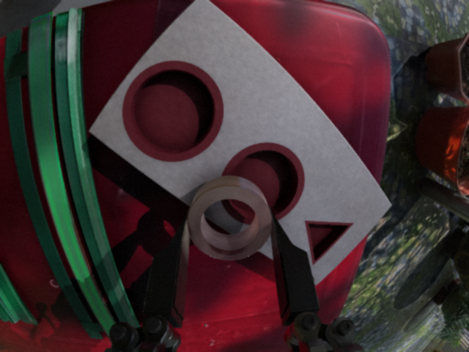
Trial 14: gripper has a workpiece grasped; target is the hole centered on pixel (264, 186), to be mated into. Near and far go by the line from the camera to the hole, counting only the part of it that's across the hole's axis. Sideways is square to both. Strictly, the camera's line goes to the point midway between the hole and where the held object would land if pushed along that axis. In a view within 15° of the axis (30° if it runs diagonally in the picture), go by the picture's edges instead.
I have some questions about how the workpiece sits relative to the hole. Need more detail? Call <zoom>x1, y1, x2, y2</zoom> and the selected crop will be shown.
<zoom>110, 50, 320, 260</zoom>
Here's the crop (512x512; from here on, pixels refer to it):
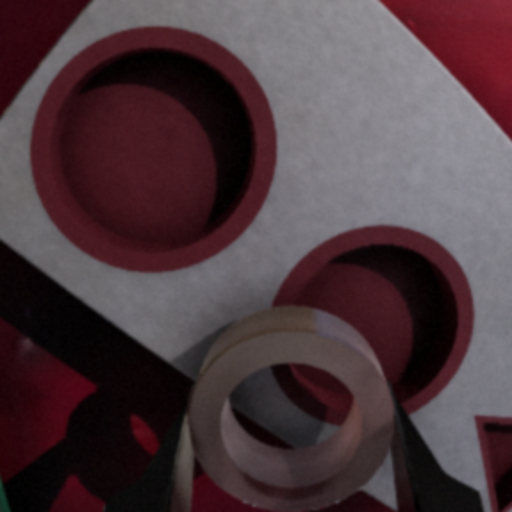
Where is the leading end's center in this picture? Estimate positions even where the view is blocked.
(291, 394)
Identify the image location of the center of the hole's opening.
(375, 333)
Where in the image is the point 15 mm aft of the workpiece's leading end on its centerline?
(291, 425)
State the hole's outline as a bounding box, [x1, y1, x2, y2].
[285, 244, 458, 412]
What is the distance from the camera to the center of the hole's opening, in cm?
14.2 cm
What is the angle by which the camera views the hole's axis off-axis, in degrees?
29 degrees
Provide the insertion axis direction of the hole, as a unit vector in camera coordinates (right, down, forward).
[-0.19, -0.34, 0.92]
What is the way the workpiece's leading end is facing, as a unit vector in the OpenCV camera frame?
[-0.02, -0.27, 0.96]
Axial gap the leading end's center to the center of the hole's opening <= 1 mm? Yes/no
No
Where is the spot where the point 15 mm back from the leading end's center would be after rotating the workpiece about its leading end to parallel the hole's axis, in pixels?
(303, 429)
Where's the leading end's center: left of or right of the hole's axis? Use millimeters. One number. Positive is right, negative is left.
-24.0
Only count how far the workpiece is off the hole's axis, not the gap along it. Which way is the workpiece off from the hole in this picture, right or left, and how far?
Left, 24.0 mm
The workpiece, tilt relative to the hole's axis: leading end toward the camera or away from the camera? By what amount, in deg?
Away, 8 degrees
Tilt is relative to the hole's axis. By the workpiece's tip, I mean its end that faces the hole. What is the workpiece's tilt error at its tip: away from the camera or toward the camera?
The tip is off by 8° away from the camera.
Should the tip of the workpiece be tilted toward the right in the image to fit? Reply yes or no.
no
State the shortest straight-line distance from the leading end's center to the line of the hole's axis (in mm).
24.0 mm
